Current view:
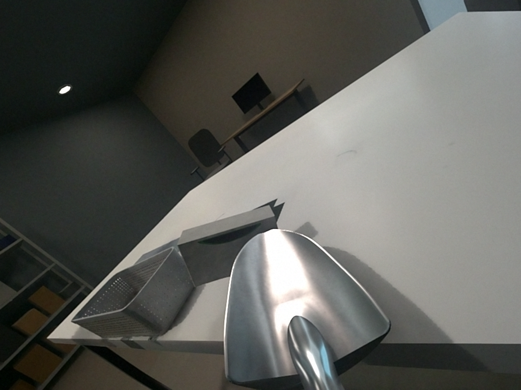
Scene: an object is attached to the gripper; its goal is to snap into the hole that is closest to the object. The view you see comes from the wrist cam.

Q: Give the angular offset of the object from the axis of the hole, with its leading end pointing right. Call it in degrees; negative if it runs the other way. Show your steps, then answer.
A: Leading end at (265, 232)
50 mm back along its center line: (276, 262)
If it were straight, that would be at (275, 260)
The difference has a component of 0.7 px right
At about 1.34 px/mm, that's 0.7 / 1.34 = 0.5 mm
Its back end leans asin(0.5 / 50) = 1° that way, so its leading end points left
Answer: -1
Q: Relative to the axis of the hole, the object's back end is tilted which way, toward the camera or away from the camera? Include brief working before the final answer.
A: If it were straight, the object would be seen about 27° from end-on
It's seen about 28° from end-on
Its back end leans 28 - 27 = 1° away from the camera, so its leading end points toward the camera
Answer: Away
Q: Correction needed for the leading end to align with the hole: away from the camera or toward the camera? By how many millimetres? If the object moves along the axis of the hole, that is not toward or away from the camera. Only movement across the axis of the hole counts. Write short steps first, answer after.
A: Leading end at (265, 232), hole at (230, 236)
Gap along the axis ≈ 13.6 mm
Pushed straight in, it lands at (263, 226)
Its miss has a component of 3.9 px toward the camera
Scale that way ≈ 0.92 px/mm
Offset = 3.9 / 0.92 = 4.2 mm
Answer: Away, 4.2 mm
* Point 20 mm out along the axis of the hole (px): (231, 246)
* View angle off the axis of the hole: 26°
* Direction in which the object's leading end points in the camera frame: [-0.15, -0.30, 0.94]
